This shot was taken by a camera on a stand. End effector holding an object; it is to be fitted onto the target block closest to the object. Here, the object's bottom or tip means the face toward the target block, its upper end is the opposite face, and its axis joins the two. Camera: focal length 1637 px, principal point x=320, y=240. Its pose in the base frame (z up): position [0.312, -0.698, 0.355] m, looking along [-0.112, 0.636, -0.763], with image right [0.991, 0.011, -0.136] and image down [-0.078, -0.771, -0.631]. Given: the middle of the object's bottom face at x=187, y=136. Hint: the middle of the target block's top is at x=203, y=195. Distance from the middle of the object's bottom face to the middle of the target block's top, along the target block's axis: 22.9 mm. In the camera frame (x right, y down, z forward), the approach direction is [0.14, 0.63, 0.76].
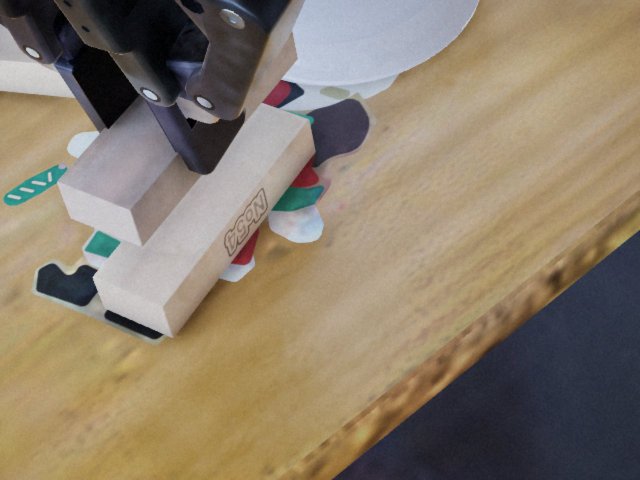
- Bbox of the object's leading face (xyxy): [69, 36, 298, 247]
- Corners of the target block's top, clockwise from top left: x=240, y=93, x=311, y=118, x=162, y=308, x=89, y=277
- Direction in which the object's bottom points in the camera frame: [0.14, 0.65, 0.75]
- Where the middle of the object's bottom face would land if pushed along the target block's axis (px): x=203, y=191

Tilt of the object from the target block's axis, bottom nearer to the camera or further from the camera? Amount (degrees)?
1° nearer

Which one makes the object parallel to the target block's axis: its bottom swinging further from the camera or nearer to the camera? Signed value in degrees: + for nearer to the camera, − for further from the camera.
-1

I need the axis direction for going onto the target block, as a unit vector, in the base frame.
[0.00, 0.00, -1.00]

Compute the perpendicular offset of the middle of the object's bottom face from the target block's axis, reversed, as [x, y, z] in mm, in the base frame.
[0.1, -1.6, 0.0]

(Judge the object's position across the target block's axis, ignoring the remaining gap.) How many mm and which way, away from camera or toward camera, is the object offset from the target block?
1.6 mm away from the camera.

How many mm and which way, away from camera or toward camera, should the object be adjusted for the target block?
1.6 mm toward the camera.

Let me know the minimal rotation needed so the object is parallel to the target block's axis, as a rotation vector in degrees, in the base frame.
[1, 0, 0]
